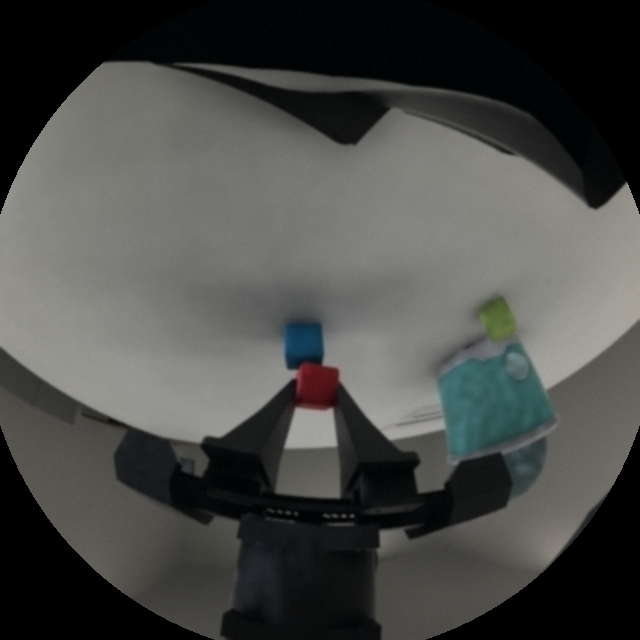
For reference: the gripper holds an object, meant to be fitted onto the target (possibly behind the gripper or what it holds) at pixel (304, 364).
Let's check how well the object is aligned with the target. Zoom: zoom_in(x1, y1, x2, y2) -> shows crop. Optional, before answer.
zoom_in(270, 340, 380, 450)
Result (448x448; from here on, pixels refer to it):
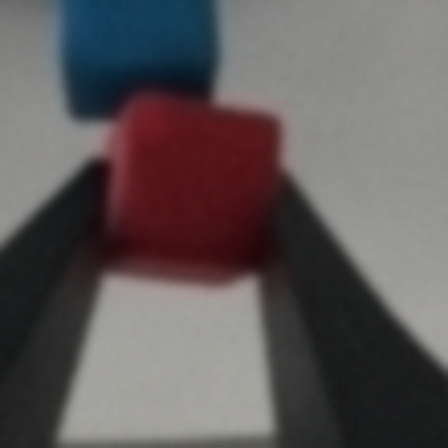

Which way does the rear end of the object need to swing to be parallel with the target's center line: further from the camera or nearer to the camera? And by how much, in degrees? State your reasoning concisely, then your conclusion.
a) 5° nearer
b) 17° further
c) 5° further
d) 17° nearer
If it were straight, the object would be seen about 67° from end-on
It's seen about 72° from end-on
Its rear end leans 72 - 67 = 5° further from the camera, so its leading end points nearer to the camera
Answer: a

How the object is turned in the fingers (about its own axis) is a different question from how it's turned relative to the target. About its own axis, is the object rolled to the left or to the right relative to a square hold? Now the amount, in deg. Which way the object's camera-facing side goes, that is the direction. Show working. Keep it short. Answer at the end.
Across its leading end, its midline runs from (119, 110) to (259, 132)
Square in the fingers, that would run from (118, 116) to (263, 126)
So it's rolled about 15° to the right
Answer: 15° right

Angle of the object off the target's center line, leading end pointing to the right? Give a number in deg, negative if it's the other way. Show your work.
Leading end at (191, 122)
20 mm back along its center line: (182, 238)
If it were straight, that would be at (198, 235)
The difference has a component of 16.0 px to the left
At about 6.26 px/mm, that's 16.0 / 6.26 = 2.6 mm
Its rear end leans asin(2.6 / 20) = 7° that way, so its leading end points to the right
Answer: 7

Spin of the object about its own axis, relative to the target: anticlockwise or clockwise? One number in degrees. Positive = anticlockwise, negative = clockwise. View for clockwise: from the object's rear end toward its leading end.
-13

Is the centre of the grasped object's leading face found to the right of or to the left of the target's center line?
right

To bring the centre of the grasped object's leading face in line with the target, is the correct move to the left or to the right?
left

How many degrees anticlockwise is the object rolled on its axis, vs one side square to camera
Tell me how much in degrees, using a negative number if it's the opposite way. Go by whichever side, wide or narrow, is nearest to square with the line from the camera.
-14

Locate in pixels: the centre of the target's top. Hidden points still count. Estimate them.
(140, 97)

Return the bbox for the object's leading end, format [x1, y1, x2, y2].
[105, 86, 286, 151]

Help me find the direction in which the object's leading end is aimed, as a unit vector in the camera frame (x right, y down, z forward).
[0.07, -0.86, 0.50]

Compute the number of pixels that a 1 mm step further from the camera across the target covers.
2.5

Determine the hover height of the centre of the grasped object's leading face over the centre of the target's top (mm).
4.8

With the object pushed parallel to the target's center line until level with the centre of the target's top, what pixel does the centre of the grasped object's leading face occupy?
(189, 96)

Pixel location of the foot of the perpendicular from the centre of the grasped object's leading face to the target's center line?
(141, 123)
